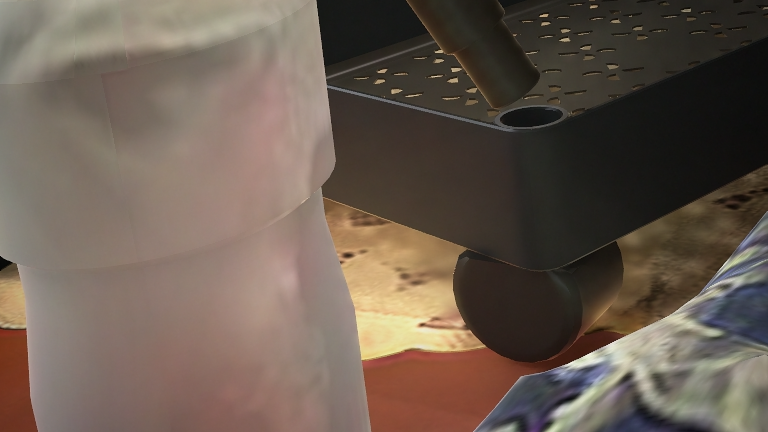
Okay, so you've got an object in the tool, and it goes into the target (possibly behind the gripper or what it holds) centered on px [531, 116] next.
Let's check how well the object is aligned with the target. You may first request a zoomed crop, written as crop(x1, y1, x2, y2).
crop(430, 0, 610, 180)
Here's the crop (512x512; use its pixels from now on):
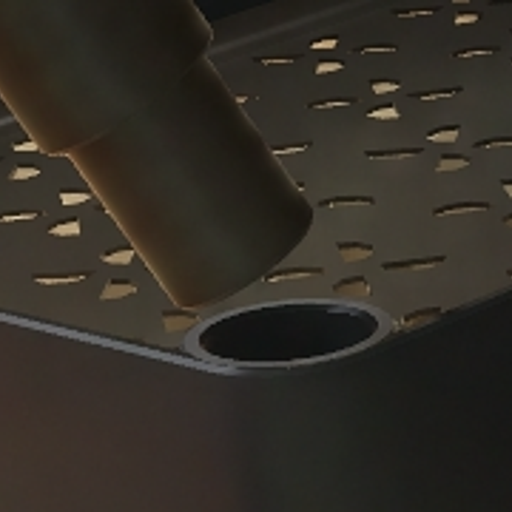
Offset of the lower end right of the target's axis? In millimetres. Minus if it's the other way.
-2.7
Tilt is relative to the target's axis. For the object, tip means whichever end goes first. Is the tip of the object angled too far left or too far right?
Too far right
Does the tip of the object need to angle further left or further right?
Further left
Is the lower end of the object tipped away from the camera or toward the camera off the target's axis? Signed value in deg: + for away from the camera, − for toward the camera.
0
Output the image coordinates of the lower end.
[247, 262]
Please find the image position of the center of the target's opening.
[288, 332]
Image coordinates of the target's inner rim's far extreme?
[285, 306]
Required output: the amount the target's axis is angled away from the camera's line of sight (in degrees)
72
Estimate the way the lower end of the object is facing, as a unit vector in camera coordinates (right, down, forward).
[0.59, 0.76, 0.27]
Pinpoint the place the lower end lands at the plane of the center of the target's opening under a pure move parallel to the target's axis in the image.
[254, 335]
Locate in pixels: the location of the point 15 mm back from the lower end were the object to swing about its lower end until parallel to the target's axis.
[230, 83]
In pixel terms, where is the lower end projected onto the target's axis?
[281, 259]
